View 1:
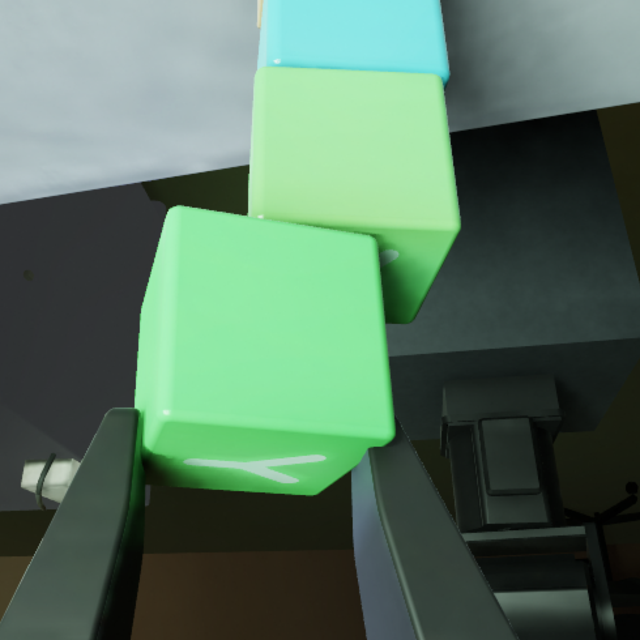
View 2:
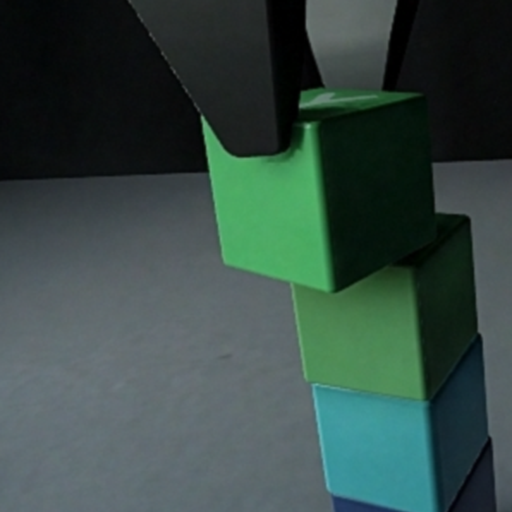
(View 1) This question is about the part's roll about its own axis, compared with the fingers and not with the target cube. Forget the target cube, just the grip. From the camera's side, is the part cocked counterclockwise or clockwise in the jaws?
clockwise
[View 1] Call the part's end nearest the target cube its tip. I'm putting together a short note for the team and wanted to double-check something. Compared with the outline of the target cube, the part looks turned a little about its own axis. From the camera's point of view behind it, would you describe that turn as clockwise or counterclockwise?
Clockwise
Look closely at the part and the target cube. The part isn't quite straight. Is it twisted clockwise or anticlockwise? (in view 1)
clockwise
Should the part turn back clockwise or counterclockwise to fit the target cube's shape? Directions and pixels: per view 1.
counterclockwise
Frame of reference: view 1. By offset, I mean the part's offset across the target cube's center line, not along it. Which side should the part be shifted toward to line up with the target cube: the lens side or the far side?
the far side
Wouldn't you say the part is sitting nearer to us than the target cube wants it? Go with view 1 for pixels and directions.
Yes
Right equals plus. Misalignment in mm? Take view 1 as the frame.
-14 mm
